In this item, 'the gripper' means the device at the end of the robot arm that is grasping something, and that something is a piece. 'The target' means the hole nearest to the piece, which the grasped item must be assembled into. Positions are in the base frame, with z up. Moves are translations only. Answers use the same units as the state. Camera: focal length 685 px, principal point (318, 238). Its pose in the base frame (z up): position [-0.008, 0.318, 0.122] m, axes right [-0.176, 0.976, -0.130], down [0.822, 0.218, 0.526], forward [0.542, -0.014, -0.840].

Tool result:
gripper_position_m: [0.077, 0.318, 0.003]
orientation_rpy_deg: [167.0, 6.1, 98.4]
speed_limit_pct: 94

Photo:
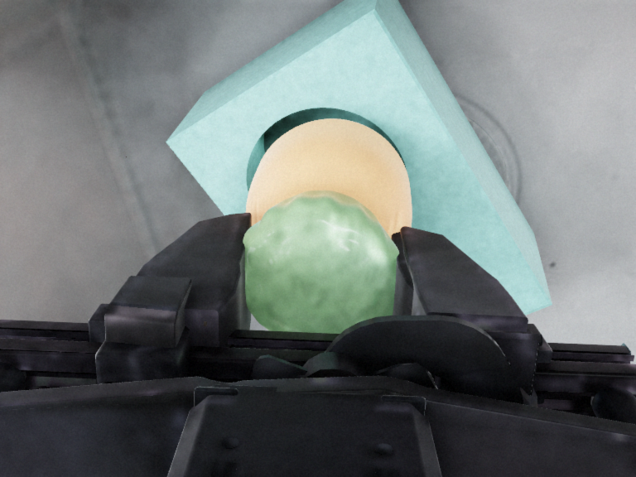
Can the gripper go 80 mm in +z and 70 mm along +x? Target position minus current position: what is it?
[0.070, 0.000, 0.080]

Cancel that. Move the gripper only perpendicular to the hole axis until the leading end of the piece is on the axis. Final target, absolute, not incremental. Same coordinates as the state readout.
[0.078, 0.316, 0.003]
